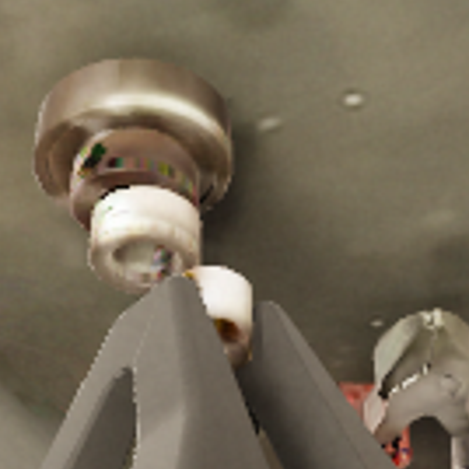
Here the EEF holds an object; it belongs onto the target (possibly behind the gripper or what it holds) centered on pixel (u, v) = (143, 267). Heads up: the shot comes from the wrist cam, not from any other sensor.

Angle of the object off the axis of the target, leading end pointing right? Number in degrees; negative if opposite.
3

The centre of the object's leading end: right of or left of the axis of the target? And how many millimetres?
Right, 10 mm

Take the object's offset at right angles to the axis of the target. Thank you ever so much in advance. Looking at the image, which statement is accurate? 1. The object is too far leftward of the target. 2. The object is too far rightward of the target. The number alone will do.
2

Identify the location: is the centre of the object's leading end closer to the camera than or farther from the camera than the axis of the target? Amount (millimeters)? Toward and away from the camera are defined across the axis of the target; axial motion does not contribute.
Closer, 1 mm

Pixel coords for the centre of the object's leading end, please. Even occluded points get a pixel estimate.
[211, 287]

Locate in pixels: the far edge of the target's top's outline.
[144, 298]

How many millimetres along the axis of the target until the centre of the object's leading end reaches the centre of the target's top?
4 mm

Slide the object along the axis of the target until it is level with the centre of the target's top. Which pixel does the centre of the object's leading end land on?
[211, 266]
